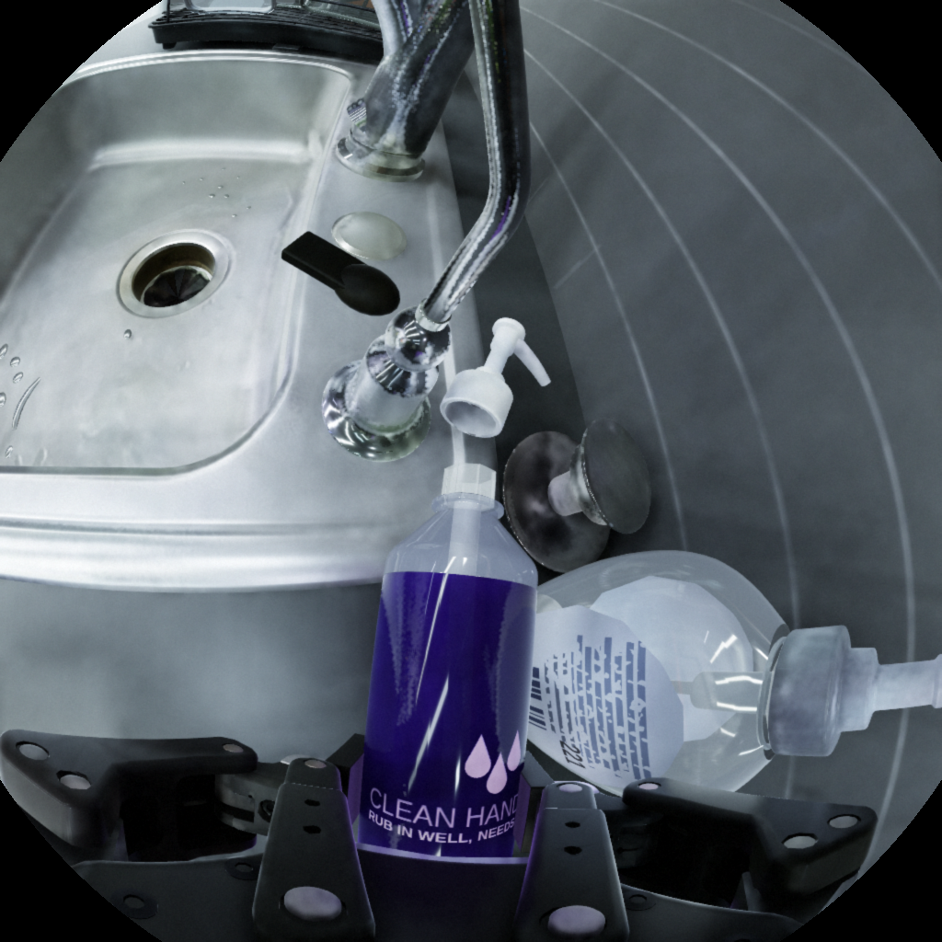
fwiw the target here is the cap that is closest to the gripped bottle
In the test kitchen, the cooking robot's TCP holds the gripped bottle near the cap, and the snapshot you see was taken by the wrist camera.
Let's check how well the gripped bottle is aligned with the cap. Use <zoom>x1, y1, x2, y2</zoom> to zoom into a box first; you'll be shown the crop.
<zoom>260, 370, 610, 720</zoom>
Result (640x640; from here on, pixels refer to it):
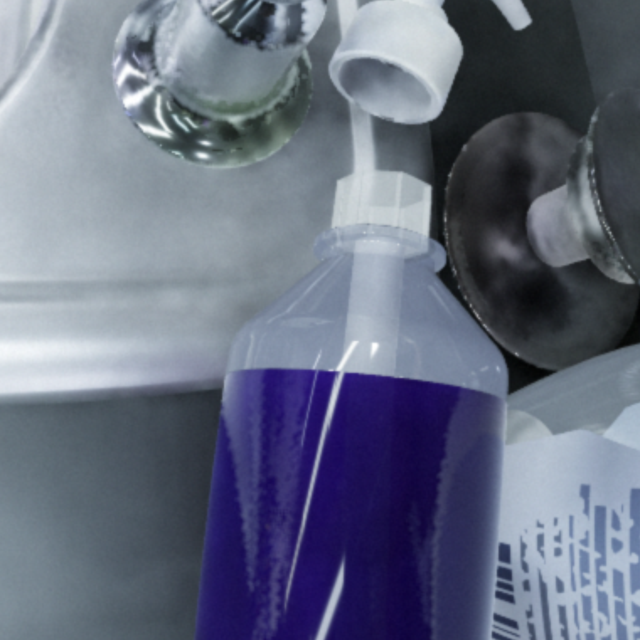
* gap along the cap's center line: 20 mm
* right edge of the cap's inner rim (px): [430, 110]
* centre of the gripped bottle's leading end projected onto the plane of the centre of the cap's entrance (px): [420, 106]
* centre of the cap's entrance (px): [384, 90]

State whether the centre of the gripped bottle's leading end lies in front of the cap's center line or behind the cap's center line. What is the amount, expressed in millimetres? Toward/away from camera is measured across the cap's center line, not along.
0 mm
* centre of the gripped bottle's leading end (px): [385, 191]
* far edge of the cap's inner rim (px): [375, 113]
